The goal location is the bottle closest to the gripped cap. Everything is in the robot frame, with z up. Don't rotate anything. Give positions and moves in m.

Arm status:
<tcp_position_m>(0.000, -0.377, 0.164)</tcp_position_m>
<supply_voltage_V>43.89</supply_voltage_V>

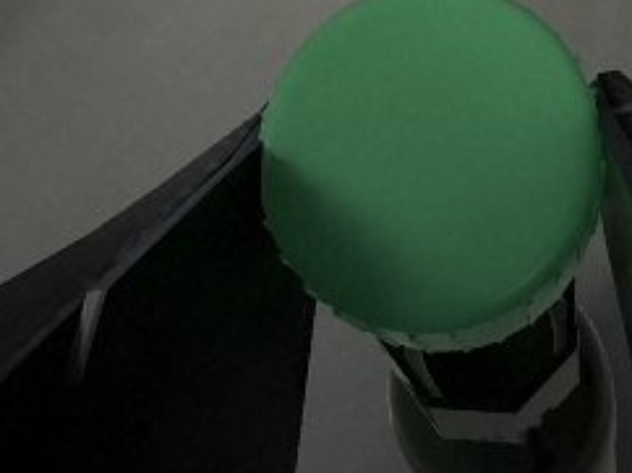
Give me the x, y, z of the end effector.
(0.000, -0.377, 0.164)

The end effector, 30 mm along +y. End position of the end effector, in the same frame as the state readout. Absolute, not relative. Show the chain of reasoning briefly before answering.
Now at (0.000, -0.377, 0.164)
Move by (0.000, 0.030, 0.000)
x: 0.000 + 0.000 = 0.000
y: -0.377 + 0.030 = -0.347
z: 0.164 + 0.000 = 0.164
So: (0.000, -0.347, 0.164)
